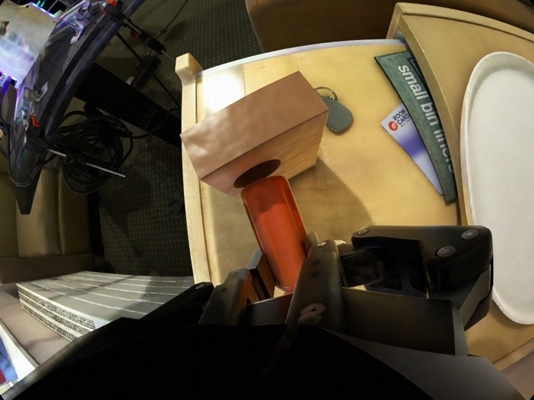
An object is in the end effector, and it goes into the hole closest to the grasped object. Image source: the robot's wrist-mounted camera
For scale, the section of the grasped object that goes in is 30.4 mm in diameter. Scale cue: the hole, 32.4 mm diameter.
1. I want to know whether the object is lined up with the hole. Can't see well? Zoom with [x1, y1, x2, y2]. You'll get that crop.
[200, 90, 400, 290]
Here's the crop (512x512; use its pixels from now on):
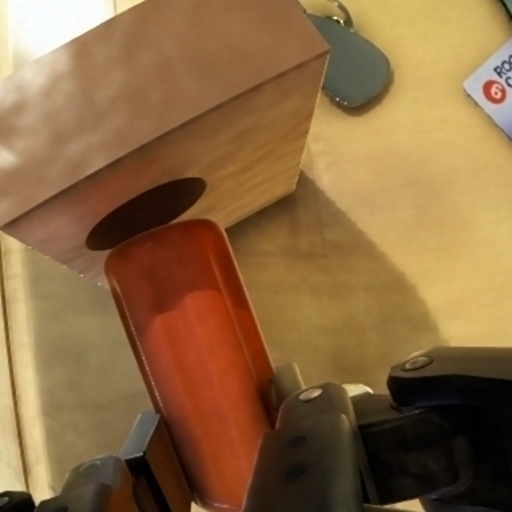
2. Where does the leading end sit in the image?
(157, 235)
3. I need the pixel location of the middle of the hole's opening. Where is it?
(146, 215)
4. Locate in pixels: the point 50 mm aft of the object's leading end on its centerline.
(228, 431)
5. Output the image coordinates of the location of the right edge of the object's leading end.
(211, 216)
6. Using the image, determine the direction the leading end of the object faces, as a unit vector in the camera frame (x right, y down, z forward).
[-0.33, -0.94, 0.08]
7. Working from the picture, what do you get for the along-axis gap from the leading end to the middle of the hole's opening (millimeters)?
4.7 mm
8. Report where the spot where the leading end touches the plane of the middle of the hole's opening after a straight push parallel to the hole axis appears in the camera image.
(148, 219)
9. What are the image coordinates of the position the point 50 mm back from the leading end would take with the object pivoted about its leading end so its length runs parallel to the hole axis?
(259, 421)
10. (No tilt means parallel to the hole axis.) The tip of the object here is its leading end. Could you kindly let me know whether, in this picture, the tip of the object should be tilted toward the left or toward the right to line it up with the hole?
The tip should be tilted toward the left.
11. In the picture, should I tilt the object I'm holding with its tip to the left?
Yes
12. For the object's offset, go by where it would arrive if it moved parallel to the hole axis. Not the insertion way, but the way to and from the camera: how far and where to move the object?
3.3 mm closer to the camera
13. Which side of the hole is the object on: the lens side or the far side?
the far side
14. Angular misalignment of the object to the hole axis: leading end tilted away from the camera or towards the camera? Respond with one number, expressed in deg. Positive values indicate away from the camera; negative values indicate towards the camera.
-6
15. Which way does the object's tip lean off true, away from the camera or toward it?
Toward
